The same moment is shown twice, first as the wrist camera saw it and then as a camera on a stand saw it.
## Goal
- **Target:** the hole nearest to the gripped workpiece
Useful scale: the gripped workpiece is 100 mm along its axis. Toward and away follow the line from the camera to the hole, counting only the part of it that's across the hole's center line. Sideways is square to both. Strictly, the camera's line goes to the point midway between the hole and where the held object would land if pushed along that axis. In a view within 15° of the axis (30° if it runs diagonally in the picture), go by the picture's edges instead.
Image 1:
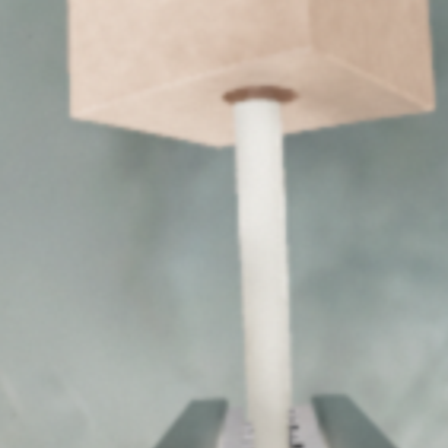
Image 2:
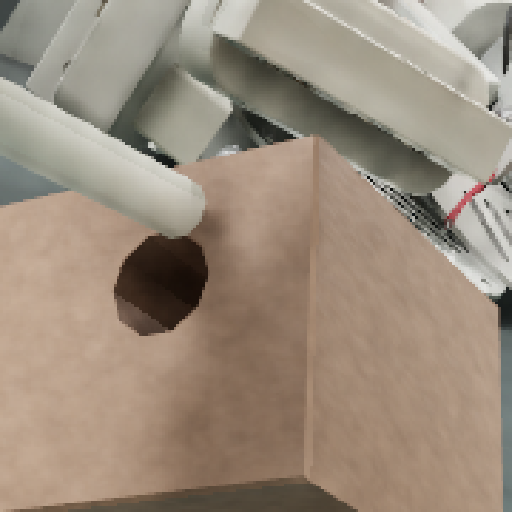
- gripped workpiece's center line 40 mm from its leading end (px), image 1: (270, 433)
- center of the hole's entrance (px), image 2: (160, 282)
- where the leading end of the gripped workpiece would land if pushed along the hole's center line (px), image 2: (195, 220)
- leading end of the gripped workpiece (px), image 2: (179, 208)

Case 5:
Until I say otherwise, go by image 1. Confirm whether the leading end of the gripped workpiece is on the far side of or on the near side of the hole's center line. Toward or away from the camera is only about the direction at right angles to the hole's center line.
near side

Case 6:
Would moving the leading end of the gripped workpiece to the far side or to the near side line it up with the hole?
far side
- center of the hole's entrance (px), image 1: (260, 96)
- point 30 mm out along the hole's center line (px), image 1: (269, 332)

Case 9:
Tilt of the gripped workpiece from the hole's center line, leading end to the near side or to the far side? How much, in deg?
near side, 7 degrees
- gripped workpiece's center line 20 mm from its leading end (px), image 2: (26, 129)
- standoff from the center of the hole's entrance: 0.0026 m
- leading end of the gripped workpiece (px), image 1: (256, 103)
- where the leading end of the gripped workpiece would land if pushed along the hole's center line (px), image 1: (255, 82)

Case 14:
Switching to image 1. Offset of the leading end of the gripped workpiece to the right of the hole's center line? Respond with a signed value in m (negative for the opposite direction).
-0.0005
